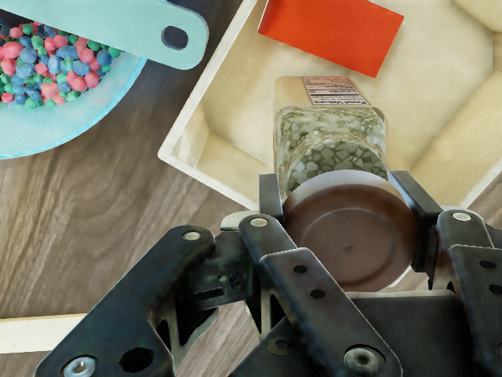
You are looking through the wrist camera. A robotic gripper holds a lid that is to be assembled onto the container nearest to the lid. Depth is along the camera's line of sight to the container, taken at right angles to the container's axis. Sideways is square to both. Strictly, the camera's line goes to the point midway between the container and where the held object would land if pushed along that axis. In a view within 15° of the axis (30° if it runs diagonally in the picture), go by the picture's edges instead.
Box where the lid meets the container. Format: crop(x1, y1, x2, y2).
crop(180, 100, 430, 350)
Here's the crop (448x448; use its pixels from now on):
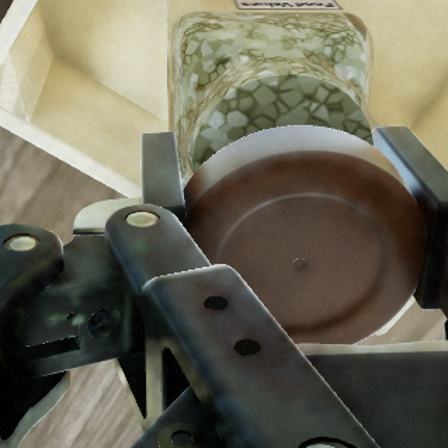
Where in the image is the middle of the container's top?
(283, 162)
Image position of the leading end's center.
(289, 230)
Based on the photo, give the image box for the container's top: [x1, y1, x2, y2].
[185, 70, 382, 246]
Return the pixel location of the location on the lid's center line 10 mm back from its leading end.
(299, 261)
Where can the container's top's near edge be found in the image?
(252, 74)
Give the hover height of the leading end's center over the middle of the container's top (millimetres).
4
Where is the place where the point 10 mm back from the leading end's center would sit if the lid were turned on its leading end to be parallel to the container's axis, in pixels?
(299, 258)
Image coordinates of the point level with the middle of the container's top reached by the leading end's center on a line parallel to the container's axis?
(286, 219)
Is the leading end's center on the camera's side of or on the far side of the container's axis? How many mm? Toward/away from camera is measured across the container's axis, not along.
12 mm to the far side
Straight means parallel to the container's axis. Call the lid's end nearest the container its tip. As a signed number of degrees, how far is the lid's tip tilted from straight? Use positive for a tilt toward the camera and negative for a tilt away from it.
+4°
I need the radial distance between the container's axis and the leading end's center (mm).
12
